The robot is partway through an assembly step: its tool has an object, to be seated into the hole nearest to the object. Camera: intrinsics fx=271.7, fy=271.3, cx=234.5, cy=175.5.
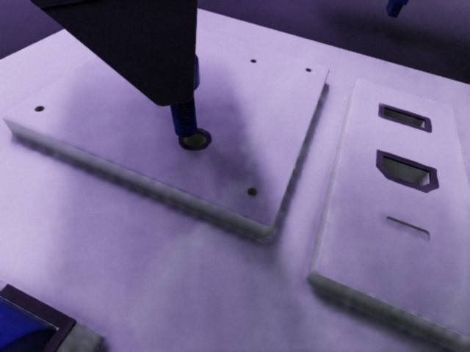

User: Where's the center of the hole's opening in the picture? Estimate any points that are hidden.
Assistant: (194,138)
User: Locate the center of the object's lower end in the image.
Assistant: (186,130)
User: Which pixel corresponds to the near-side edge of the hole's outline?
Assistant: (195,146)
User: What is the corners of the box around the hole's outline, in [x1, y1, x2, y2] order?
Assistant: [183, 131, 206, 146]
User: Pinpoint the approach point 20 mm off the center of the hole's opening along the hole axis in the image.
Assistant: (194,94)
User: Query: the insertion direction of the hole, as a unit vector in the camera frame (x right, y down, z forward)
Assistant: [-0.10, 0.62, 0.78]
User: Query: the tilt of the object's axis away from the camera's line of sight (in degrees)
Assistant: 47.1 degrees
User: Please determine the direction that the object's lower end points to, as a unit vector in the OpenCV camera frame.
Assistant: [-0.04, 0.60, 0.80]
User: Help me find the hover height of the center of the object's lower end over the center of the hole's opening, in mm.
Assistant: 4 mm
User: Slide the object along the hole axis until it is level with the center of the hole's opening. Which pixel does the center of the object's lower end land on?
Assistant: (186,138)
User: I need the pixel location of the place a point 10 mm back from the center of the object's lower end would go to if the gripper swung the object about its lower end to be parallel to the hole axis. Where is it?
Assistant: (185,108)
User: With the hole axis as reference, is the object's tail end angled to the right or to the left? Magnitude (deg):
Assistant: Left, 3.8 degrees
